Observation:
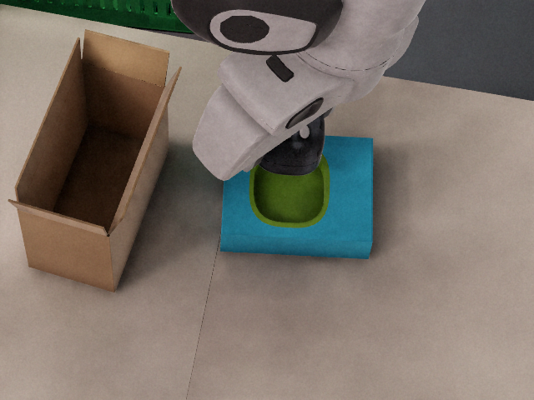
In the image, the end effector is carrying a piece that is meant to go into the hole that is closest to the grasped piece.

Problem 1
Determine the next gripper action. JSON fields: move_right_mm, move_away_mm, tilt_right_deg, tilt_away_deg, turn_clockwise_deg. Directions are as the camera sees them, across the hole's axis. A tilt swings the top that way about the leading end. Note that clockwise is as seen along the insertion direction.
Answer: {"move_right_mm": 6.1, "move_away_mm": -20.3, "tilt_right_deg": -2, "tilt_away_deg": -10, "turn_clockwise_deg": 0}
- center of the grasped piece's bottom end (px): (287, 143)
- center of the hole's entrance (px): (289, 184)
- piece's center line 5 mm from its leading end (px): (287, 139)
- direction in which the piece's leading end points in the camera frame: [-0.11, 0.60, 0.79]
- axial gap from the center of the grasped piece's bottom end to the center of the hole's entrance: 29.0 mm
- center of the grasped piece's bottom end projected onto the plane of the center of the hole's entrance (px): (284, 161)
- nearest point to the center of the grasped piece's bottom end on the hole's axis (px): (292, 167)
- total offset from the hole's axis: 21.2 mm
